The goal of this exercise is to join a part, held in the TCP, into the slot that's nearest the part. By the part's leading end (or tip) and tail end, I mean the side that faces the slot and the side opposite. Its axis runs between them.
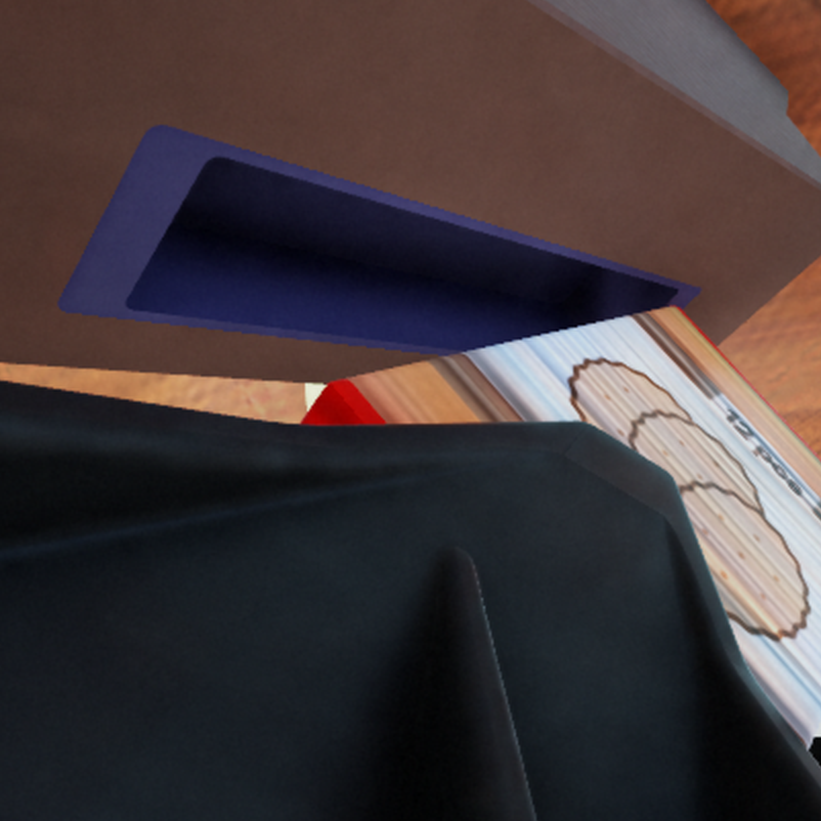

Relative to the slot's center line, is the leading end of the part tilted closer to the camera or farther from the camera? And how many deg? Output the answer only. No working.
11 deg closer

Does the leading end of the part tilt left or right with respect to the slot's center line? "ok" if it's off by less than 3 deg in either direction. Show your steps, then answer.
Leading end at [517, 375]
30 mm back along its center line: [687, 568]
If it were straight, that would be at [642, 595]
The difference has a component of 53.5 px right
At about 9.06 px/mm, that's 53.5 / 9.06 = 5.9 mm
Its tail end leans asin(5.9 / 30) = 11° that way, so its leading end points left
=> left

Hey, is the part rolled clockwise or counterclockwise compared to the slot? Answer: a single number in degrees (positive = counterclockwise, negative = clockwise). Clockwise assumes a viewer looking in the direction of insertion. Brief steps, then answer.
Across its leading end, its midline runs from [479, 421] to [558, 326]
Matched to the slot, that would run from [478, 421] to [559, 326]
So it's rolled about 1° counterclockwise
=> 1

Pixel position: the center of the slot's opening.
[470, 297]

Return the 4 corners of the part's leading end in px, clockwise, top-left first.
[325, 375], [676, 301], [608, 375], [237, 506]

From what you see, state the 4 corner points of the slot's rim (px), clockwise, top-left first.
[210, 153], [681, 289], [599, 368], [121, 308]

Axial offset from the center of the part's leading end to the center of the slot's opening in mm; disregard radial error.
12.6 mm

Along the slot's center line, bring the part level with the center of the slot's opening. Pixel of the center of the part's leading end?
[471, 296]
